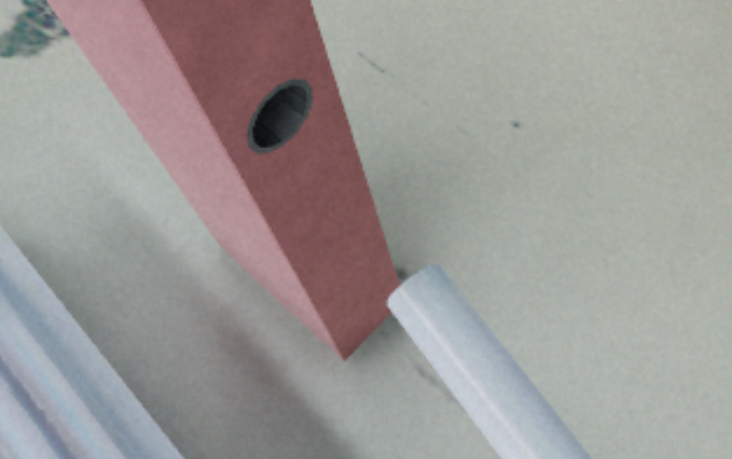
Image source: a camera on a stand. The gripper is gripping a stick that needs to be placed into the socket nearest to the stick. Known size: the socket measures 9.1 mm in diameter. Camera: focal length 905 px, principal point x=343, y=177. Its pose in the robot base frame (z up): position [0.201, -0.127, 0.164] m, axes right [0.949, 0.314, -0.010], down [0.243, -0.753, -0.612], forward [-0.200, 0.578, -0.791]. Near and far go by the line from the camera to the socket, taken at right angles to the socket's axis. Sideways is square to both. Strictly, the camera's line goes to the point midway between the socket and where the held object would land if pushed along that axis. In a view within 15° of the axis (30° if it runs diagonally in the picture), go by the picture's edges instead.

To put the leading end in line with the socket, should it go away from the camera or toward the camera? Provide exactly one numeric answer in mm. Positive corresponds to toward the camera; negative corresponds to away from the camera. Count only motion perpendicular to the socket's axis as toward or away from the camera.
6

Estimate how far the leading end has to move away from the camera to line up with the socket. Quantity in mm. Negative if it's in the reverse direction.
-6

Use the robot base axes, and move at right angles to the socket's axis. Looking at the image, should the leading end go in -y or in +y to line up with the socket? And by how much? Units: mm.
+y, 2 mm

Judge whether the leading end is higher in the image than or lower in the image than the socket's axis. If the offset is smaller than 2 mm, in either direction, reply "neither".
lower

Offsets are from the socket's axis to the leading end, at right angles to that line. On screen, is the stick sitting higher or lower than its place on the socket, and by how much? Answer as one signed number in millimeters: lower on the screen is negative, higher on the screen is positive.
-5 mm

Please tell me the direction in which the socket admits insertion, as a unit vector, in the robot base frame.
[-0.89, 0.46, 0.00]

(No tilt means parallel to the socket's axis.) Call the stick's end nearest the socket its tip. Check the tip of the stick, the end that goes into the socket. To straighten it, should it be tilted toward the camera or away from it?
Away from it

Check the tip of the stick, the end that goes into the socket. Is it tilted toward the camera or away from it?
Toward the camera

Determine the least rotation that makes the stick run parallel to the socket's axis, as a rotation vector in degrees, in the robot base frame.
[-6, -11, 8]

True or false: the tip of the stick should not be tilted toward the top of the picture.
True

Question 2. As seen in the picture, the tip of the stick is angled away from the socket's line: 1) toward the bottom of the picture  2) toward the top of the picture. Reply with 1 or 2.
2
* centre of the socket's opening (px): x=280, y=116
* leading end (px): x=412, y=283
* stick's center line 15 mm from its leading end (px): x=494, y=390
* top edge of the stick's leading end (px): x=438, y=262
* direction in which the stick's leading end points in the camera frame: [-0.58, -0.75, 0.32]
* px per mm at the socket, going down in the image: 8.2
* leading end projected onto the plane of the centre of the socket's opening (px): x=270, y=165
